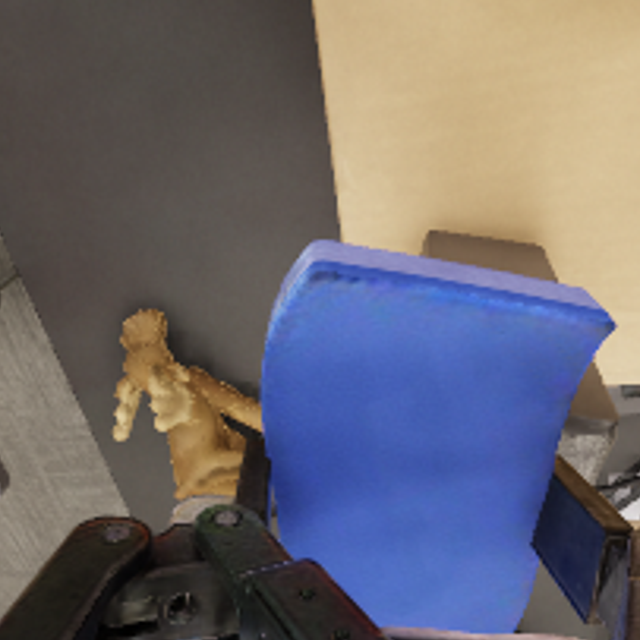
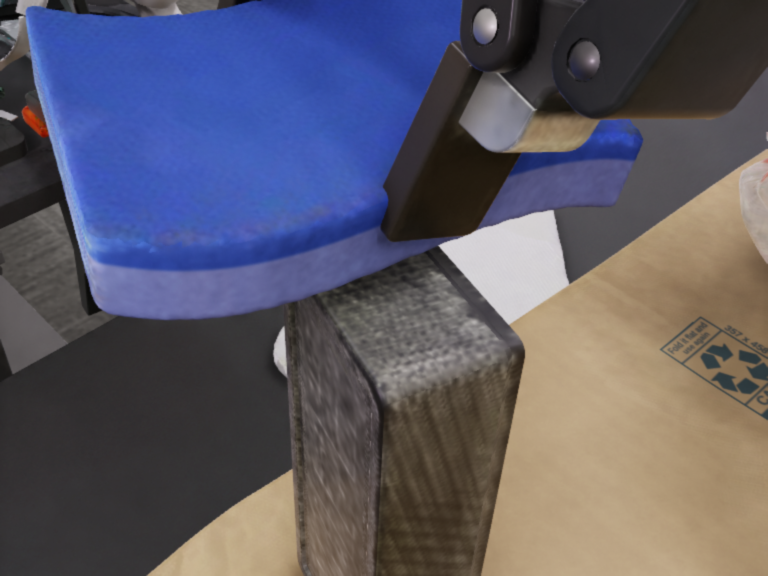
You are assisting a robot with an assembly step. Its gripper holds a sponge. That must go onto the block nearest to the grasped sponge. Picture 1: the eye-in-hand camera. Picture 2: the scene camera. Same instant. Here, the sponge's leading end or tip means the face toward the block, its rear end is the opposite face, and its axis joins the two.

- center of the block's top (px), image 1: (512, 453)
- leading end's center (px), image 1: (397, 458)
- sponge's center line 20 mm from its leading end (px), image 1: (408, 509)
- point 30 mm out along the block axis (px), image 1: (528, 535)
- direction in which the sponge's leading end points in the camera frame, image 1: [0.04, -0.46, 0.89]
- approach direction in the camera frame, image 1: [0.18, -0.51, 0.84]
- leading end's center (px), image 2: (334, 156)
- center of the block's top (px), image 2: (395, 288)
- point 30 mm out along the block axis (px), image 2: (403, 161)
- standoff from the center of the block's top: 11.9 mm
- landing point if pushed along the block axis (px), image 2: (334, 202)
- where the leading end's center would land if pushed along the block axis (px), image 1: (398, 430)

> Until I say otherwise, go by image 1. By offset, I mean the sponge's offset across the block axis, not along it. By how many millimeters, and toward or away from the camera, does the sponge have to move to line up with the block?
9.9 mm away from the camera.

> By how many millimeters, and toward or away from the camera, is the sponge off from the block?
9.9 mm toward the camera.

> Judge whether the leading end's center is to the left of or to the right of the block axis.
left

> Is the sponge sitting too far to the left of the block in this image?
Yes

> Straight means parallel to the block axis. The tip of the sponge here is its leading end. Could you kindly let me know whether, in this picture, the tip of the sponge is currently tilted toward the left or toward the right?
The tip is tilted toward the left.

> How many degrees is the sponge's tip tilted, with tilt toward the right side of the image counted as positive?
-8.8°

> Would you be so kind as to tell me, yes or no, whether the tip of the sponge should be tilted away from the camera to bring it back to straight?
No

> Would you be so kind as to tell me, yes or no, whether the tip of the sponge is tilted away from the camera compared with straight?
Yes

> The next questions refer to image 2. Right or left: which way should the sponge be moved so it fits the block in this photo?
right

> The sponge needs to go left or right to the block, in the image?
Right
